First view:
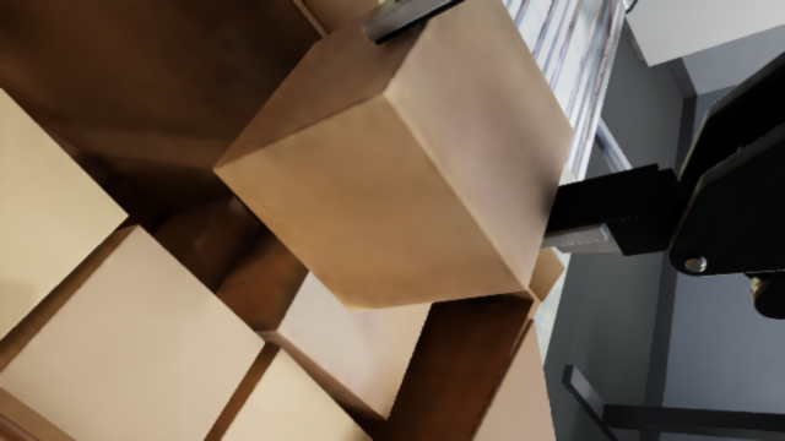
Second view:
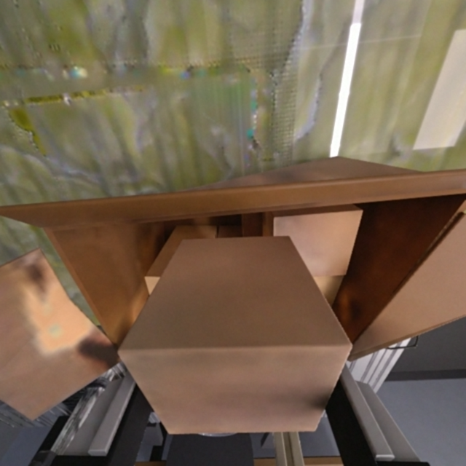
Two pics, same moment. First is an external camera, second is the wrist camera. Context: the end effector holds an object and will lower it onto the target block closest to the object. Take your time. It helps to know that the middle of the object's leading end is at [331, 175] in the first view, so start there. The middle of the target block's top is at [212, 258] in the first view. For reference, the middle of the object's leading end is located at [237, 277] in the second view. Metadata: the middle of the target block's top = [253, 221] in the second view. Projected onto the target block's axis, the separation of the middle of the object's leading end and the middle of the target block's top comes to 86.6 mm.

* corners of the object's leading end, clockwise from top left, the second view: [181, 238], [291, 234], [281, 308], [196, 310]
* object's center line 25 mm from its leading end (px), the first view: [395, 156]
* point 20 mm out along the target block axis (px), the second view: [255, 230]
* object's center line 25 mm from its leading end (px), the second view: [239, 313]
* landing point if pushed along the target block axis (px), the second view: [235, 219]
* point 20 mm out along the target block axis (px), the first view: [240, 252]
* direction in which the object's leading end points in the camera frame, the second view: [0.00, -0.47, 0.88]
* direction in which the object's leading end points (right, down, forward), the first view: [-0.74, 0.15, 0.66]
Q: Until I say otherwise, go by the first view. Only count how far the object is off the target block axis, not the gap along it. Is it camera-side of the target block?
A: Yes.
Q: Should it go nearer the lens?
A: No
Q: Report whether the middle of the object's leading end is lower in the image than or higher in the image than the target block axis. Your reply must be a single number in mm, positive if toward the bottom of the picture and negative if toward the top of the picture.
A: -17.1
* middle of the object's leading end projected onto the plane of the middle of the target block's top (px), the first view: [184, 220]
